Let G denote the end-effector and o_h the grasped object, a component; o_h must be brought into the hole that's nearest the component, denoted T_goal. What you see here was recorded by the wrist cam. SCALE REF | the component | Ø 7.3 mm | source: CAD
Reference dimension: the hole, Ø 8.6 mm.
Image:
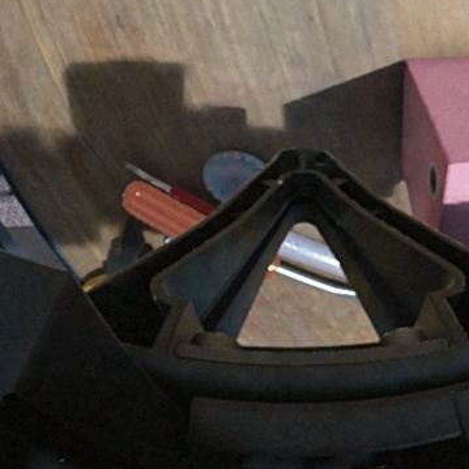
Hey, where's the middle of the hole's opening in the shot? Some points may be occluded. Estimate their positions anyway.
[433, 181]
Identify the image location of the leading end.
[329, 175]
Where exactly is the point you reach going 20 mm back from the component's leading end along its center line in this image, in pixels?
[257, 168]
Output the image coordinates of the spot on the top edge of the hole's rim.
[432, 165]
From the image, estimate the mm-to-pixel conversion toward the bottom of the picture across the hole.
3.6
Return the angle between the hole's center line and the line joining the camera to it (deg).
78°
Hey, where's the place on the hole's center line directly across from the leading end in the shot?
[329, 185]
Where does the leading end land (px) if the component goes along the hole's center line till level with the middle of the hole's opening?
[432, 170]
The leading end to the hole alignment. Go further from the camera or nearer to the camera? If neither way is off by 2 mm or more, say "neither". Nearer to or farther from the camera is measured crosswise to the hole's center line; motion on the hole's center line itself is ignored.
neither
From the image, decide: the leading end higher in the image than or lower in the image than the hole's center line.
Higher
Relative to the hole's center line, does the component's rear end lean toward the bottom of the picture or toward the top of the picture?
Up
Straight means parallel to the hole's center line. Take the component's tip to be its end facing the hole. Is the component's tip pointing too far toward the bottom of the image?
Yes
